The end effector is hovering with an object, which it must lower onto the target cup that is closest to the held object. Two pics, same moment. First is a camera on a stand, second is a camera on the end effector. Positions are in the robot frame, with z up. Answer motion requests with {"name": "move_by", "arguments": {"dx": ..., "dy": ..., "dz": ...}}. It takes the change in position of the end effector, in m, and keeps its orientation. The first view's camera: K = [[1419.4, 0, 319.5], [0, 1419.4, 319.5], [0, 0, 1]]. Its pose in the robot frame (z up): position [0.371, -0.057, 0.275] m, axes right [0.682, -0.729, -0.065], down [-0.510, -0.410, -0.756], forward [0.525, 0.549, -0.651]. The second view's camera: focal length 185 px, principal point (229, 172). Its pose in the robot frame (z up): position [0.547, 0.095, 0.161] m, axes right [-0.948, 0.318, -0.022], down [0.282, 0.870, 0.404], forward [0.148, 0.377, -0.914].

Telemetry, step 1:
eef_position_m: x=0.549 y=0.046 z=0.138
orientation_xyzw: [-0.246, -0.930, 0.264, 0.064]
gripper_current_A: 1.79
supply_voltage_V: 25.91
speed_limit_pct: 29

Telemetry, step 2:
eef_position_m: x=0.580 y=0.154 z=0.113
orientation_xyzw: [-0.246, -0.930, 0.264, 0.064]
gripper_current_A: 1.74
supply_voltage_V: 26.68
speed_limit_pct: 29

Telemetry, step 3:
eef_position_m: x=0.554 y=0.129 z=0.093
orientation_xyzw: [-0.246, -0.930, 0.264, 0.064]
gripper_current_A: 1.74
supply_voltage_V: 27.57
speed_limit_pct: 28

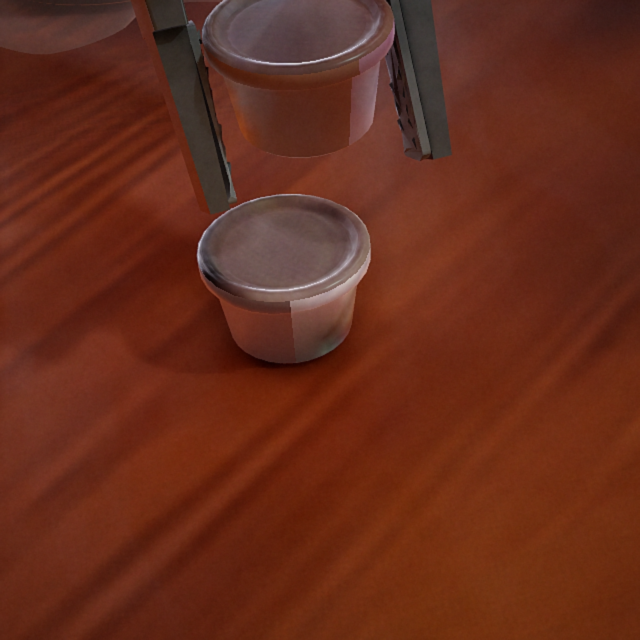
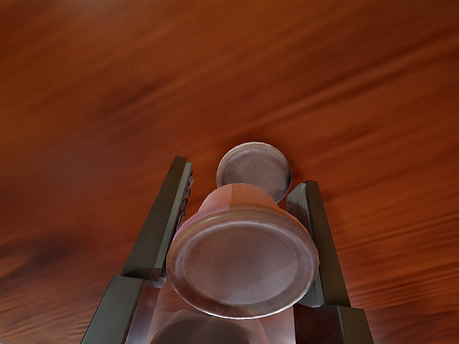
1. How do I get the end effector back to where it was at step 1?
{"name": "move_by", "arguments": {"dx": -0.005, "dy": -0.083, "dz": 0.045}}

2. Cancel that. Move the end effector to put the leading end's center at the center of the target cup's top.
{"name": "move_by", "arguments": {"dx": -0.009, "dy": 0.003, "dz": -0.030}}
